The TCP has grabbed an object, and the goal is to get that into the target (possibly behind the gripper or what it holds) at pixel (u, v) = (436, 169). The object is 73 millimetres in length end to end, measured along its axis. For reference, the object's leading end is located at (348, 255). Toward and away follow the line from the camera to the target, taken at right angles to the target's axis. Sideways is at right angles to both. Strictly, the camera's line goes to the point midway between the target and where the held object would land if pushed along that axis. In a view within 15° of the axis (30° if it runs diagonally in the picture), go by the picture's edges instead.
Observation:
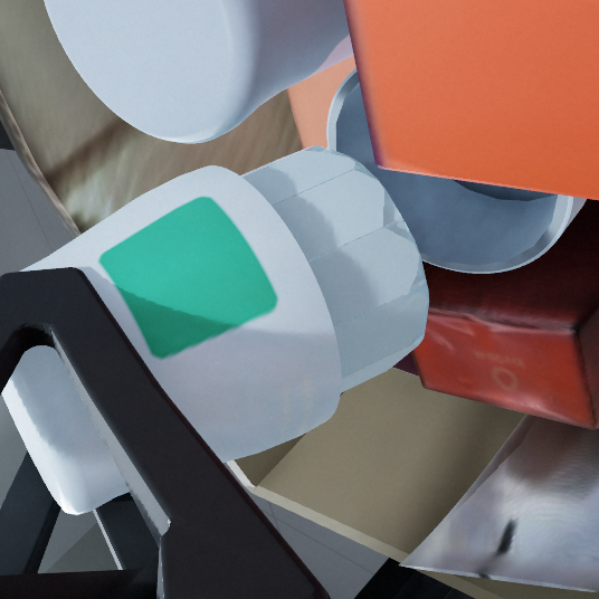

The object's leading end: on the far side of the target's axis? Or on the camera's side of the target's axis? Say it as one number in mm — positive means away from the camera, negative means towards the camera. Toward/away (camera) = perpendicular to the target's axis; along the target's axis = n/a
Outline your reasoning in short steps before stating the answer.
Leading end at (348, 255), target at (436, 169)
Gap along the axis ≈ 28.2 mm
Pushed straight in, it lands at (429, 177)
Its miss has a component of 10.7 px away from the camera
Scale that way ≈ 3.7 px/mm
Offset = 10.7 / 3.7 = 2.9 mm
So: 2.9

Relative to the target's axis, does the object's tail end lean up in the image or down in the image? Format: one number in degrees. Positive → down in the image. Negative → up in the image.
-18

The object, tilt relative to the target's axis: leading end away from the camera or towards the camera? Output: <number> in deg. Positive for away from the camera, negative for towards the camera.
-8
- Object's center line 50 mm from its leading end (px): (123, 357)
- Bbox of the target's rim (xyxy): [337, 61, 557, 264]
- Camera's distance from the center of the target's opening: 19.3 cm
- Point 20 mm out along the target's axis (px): (378, 223)
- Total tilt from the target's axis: 19 degrees
